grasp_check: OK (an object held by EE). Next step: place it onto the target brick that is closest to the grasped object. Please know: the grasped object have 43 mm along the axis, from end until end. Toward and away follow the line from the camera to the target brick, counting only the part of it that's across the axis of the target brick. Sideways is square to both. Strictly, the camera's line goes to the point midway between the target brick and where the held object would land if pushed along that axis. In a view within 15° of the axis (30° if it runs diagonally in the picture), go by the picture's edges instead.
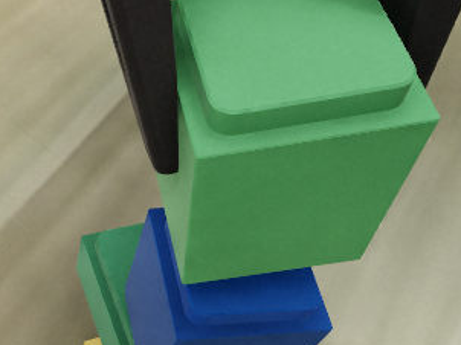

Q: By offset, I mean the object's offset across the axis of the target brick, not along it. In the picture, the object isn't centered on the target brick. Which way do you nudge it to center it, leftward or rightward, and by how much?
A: Rightward, 3.8 mm
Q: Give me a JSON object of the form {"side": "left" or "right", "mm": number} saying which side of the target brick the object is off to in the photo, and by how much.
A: {"side": "left", "mm": 3.8}
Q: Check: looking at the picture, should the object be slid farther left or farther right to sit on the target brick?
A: Farther right
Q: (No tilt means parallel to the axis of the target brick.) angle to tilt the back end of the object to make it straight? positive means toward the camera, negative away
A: -6°
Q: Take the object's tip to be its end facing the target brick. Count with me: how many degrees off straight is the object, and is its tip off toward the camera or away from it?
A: 6 degrees, away from the camera.
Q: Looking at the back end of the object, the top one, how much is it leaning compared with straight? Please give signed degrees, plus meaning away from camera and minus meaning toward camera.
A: -6°
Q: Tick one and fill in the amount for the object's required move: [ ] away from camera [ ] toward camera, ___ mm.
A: Toward camera, 3.1 mm
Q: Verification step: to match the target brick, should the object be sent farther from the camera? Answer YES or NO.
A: NO
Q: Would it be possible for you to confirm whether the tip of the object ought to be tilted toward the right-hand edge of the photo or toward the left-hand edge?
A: It ought to be tilted toward the left-hand edge.
